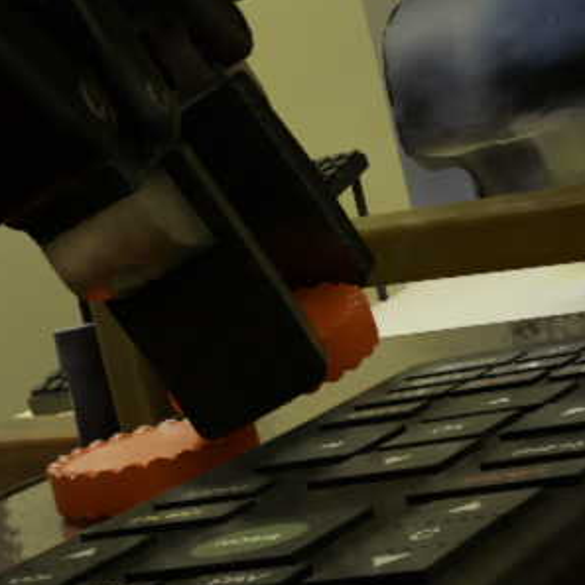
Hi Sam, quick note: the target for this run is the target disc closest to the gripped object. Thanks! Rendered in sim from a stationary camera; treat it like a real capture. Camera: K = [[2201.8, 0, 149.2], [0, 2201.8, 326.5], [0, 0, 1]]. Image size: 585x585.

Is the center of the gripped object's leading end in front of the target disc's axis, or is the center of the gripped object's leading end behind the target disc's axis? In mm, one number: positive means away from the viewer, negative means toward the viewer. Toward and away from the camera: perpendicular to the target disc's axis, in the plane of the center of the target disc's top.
-5.6
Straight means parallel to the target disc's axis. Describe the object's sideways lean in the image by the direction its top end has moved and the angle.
Left, 5°
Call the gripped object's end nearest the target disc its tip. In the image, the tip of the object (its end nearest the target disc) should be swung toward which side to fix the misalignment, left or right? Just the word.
left
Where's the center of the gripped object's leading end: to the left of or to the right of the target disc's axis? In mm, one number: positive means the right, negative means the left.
+20.7
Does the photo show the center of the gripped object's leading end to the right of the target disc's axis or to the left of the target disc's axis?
right
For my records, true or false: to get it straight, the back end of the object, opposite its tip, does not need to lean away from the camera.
False
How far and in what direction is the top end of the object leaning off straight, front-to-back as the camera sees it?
10° toward the camera
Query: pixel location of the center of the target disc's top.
[149, 441]
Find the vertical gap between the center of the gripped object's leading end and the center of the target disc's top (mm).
6.3 mm
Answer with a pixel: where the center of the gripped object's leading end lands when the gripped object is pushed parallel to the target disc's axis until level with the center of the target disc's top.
[286, 412]
